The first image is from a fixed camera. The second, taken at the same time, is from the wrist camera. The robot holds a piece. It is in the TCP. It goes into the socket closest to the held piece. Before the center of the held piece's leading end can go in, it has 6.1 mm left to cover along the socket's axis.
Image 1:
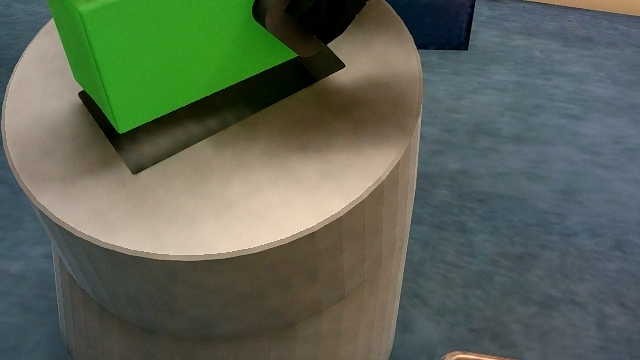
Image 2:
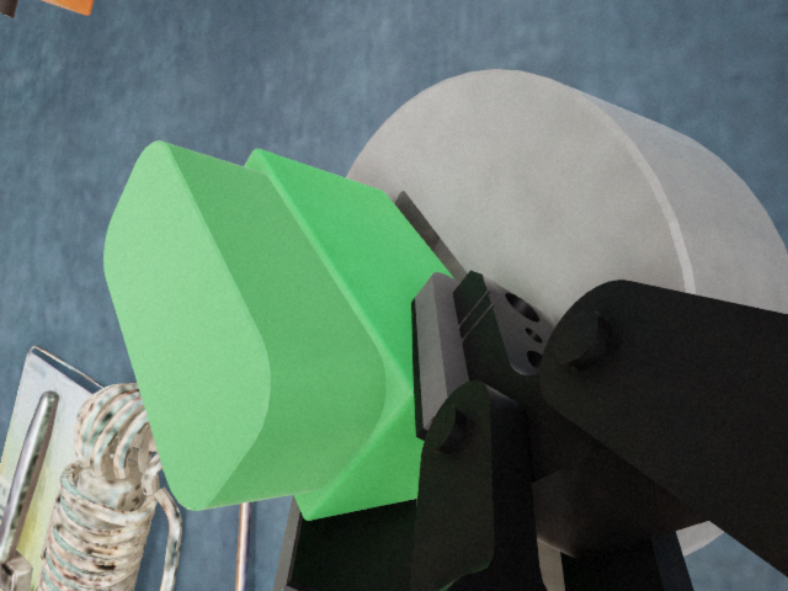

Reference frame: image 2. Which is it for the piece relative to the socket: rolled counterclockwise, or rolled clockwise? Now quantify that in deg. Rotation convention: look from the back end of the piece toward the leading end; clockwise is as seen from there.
0.5° counterclockwise
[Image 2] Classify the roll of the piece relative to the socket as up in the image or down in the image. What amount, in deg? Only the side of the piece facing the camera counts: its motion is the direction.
0.5° up
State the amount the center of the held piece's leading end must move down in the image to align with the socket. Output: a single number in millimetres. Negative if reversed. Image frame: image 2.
2.3
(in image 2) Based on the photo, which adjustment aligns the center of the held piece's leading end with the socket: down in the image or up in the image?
down
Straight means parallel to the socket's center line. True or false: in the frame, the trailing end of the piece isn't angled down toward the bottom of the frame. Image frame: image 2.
True
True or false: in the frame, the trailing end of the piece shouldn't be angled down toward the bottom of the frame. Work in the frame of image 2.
False
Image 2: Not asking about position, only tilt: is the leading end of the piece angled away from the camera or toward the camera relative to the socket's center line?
away
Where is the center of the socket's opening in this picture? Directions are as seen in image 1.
(212, 79)
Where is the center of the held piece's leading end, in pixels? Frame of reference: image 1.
(201, 62)
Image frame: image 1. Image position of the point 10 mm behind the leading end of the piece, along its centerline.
(194, 31)
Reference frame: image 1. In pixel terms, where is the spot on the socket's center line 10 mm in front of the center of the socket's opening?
(206, 53)
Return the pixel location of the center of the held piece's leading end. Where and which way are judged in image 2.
(412, 328)
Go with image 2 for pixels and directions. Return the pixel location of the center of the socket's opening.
(433, 338)
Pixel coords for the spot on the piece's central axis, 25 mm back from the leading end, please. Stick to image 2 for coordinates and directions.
(325, 318)
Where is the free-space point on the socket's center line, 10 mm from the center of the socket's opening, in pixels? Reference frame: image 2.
(398, 339)
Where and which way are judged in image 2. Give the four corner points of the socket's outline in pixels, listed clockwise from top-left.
(402, 188), (570, 405), (468, 515), (346, 296)
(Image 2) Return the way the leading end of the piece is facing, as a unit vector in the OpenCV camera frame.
[0.68, 0.12, 0.72]
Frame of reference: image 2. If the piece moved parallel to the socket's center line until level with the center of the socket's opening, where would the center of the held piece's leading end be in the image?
(433, 328)
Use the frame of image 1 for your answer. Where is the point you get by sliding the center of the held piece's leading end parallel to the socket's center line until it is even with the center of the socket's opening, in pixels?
(204, 78)
